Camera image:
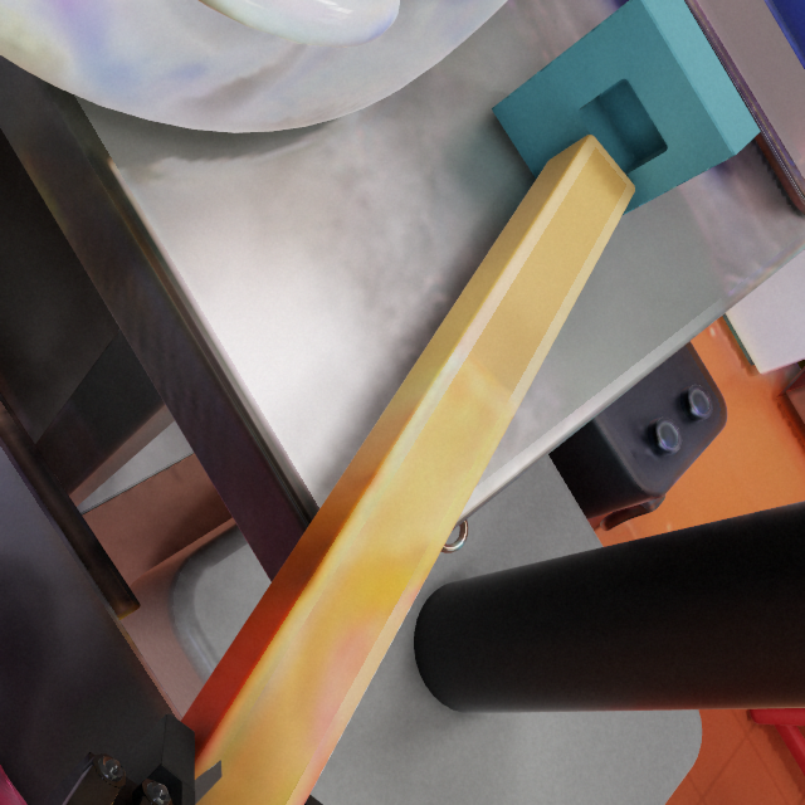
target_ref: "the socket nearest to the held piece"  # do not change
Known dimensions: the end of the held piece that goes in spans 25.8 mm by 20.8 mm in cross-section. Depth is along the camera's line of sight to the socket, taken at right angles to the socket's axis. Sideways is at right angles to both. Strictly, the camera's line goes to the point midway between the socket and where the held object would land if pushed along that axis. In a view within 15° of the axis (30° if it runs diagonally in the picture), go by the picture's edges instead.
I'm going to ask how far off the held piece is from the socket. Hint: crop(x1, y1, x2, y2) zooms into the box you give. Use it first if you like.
crop(410, 80, 740, 410)
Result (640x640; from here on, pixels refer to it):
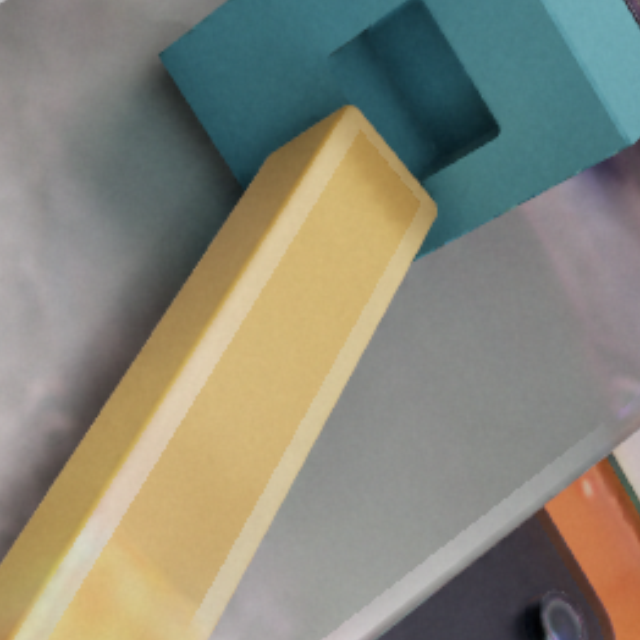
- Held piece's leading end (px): (355, 179)
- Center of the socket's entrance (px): (411, 95)
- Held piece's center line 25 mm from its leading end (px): (305, 262)
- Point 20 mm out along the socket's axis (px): (354, 139)
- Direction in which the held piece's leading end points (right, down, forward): [0.45, -0.70, 0.55]
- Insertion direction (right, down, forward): [0.61, -0.54, 0.58]
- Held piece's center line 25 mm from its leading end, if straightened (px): (283, 236)
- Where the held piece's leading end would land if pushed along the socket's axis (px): (363, 172)
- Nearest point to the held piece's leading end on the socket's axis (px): (402, 102)

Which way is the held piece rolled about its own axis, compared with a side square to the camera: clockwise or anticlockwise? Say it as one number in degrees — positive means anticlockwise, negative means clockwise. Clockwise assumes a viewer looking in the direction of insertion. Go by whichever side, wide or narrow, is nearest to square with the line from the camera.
-24

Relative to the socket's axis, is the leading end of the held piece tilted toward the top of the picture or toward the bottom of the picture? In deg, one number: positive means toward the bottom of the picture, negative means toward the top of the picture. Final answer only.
-13

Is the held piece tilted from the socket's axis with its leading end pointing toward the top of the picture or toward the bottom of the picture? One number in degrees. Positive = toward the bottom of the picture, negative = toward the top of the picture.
-13

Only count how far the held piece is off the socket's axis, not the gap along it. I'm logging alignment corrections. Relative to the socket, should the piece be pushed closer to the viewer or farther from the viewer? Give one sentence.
It should be pushed closer to the viewer.

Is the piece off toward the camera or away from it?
away
